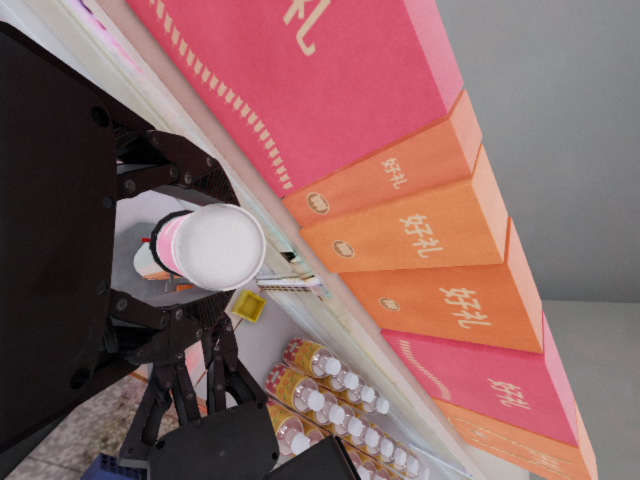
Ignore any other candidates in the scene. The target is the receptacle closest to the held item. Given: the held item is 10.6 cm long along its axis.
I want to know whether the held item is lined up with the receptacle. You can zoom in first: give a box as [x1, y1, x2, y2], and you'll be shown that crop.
[120, 180, 290, 350]
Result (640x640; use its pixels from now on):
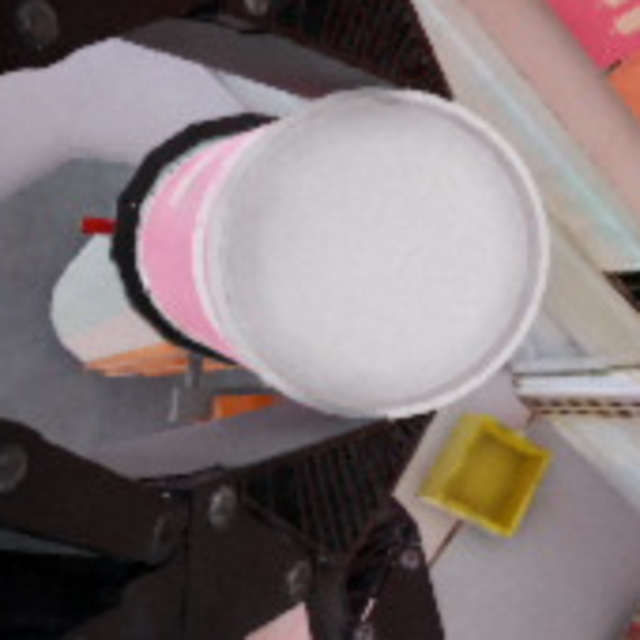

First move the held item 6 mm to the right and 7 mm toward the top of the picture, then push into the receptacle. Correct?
Not yet. Tilt the held item's tail end 8° toward the top of the picture, pivoting on its leading end. Then make that move, and guide it straight in.
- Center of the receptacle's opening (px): (267, 237)
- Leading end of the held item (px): (268, 245)
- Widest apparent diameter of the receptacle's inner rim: 237 px
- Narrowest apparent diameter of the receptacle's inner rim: 210 px
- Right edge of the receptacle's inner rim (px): (377, 249)
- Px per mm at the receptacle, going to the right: 3.6

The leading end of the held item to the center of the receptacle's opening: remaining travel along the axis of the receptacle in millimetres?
Can't tell exactly from this far: about 15 to 47 mm. A closer look would help.
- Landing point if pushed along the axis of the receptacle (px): (243, 257)
